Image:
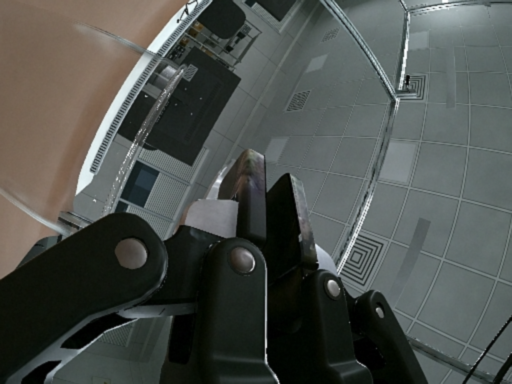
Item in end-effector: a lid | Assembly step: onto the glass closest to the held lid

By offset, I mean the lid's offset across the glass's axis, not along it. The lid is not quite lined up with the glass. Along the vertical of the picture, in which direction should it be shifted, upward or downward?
Upward

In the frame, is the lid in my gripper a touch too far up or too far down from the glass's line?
down

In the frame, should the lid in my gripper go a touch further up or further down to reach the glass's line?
up

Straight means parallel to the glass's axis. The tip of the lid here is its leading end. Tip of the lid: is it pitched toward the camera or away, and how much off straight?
Away, 14°

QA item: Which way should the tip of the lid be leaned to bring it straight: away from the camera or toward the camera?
The tip should be leaned 14° toward the camera.
